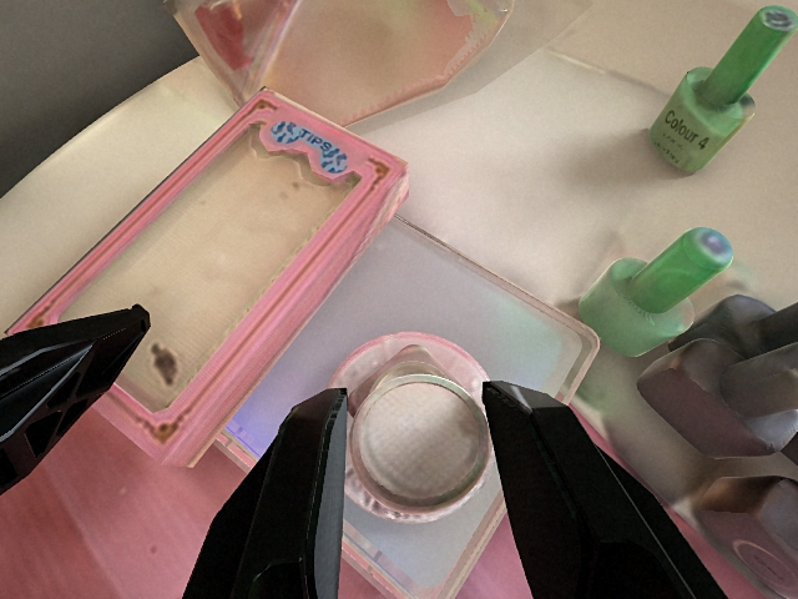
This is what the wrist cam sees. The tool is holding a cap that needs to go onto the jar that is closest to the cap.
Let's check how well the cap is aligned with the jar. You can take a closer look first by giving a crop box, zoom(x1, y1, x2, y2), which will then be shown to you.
zoom(230, 260, 560, 590)
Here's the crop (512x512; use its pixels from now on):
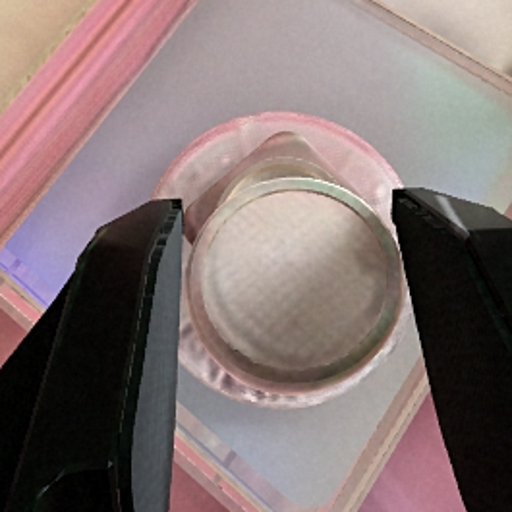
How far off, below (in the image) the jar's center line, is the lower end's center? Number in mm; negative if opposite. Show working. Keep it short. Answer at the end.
Lower end at (293, 286), jar at (281, 221)
Gap along the axis ≈ 23.4 mm
Pushed straight on, it lands at (291, 297)
Its miss has a component of 75.9 px down in the image
Scale that way ≈ 5.63 px/mm
Offset = 75.9 / 5.63 = 13.5 mm
Answer: 13.5
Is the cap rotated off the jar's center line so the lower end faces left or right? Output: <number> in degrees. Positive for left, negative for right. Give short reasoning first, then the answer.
Lower end at (293, 286)
10 mm back along its center line: (297, 266)
If it were straight, that would be at (294, 280)
The difference has a component of 3.2 px right
At about 7.36 px/mm, that's 3.2 / 7.36 = 0.4 mm
Its rear end leans asin(0.4 / 10) = 2° that way, so its lower end points left
Answer: 2
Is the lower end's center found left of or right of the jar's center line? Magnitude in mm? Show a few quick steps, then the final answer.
Lower end at (293, 286), jar at (281, 221)
Gap along the axis ≈ 23.4 mm
Pushed straight on, it lands at (291, 297)
Its miss has a component of 8.7 px right
Scale that way ≈ 5.45 px/mm
Offset = 8.7 / 5.45 = 1.6 mm
Answer: 1.6 mm right
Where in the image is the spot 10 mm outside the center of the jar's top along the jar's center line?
(281, 211)
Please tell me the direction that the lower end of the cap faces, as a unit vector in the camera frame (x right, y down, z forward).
[-0.02, 0.54, 0.84]
